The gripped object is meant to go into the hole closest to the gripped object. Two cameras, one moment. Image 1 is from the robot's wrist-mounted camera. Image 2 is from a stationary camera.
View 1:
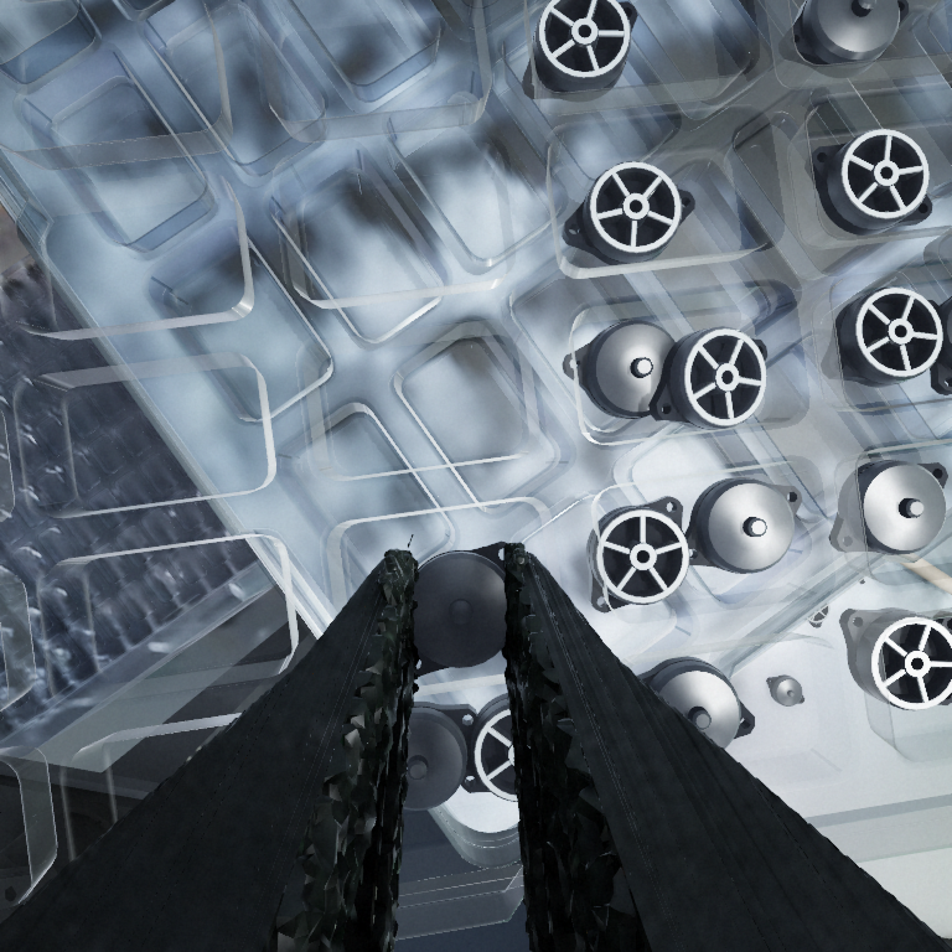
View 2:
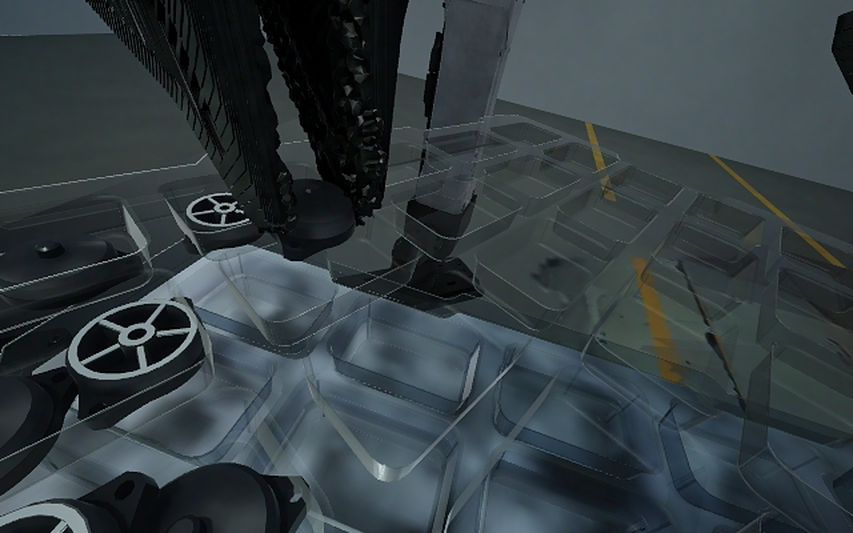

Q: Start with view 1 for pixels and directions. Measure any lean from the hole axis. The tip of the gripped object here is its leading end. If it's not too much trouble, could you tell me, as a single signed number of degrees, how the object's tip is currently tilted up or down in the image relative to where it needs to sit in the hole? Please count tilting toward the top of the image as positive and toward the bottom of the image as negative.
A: -5°

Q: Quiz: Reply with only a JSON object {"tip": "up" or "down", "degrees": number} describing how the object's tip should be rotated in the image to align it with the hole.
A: {"tip": "up", "degrees": 5}

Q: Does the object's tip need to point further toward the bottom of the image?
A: No

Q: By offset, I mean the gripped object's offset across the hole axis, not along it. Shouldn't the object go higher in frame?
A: Yes

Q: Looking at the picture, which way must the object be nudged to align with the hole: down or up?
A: Up

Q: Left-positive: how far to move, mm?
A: 2.4 mm
